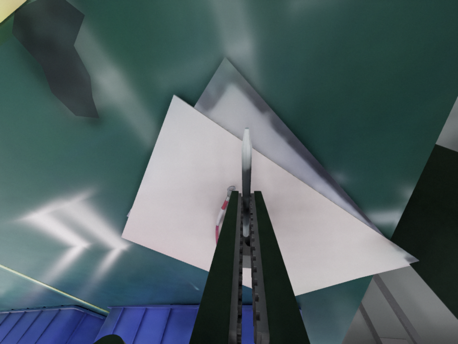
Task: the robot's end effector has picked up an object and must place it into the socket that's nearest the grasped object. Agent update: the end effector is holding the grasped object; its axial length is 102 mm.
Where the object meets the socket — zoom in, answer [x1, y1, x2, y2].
[190, 180, 290, 280]
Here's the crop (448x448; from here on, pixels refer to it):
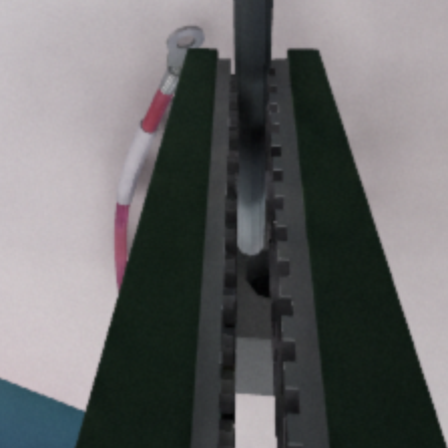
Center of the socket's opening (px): (272, 273)
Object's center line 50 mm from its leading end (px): (252, 90)
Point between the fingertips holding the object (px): (252, 123)
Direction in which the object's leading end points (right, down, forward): [0.07, 0.76, 0.65]
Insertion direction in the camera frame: [0.04, 0.83, 0.55]
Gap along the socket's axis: 9.0 mm
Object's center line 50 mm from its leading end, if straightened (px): (257, 61)
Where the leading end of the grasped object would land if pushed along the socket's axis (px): (249, 269)
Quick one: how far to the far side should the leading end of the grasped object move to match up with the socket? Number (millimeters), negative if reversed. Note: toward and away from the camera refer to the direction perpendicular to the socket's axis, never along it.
-0.2
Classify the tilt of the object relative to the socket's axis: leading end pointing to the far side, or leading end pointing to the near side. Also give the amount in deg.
Far side, 7°
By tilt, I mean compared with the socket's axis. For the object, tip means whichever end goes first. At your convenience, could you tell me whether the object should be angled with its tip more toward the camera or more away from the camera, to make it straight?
Toward
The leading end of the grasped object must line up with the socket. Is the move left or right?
Right
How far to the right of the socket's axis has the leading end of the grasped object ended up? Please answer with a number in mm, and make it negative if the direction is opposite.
-5.0
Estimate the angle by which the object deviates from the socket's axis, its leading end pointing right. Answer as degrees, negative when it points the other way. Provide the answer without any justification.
1
